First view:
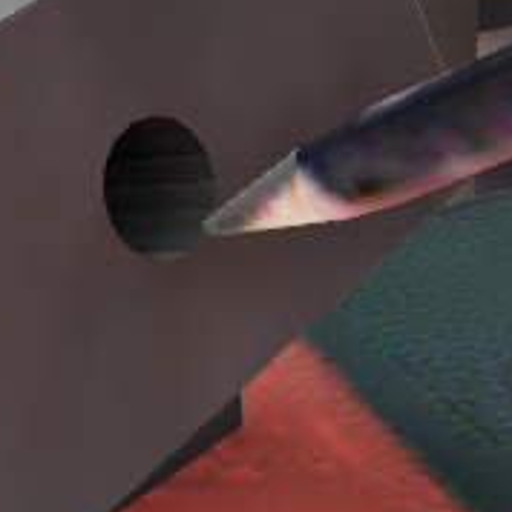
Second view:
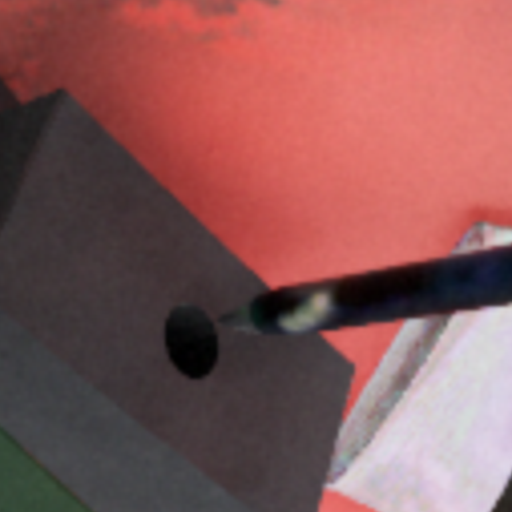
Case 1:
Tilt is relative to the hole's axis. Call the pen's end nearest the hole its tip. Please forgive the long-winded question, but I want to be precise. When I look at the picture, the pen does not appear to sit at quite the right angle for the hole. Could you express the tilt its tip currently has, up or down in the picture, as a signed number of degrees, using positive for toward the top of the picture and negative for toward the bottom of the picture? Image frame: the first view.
-14.8°

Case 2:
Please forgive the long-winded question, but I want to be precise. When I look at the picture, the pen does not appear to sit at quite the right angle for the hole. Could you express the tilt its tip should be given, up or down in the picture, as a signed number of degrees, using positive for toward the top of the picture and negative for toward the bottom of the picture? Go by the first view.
+14.8°

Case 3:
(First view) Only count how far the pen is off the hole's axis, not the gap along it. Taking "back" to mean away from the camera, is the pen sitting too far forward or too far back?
too far back

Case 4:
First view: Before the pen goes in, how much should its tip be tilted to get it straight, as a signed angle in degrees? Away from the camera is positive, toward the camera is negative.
+2.6°

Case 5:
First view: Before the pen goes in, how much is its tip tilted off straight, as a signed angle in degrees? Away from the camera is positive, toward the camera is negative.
-2.6°

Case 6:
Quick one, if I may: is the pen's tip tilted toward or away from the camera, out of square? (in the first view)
Toward

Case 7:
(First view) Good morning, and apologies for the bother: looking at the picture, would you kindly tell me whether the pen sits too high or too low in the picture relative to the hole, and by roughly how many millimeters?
Too low, by 4 mm
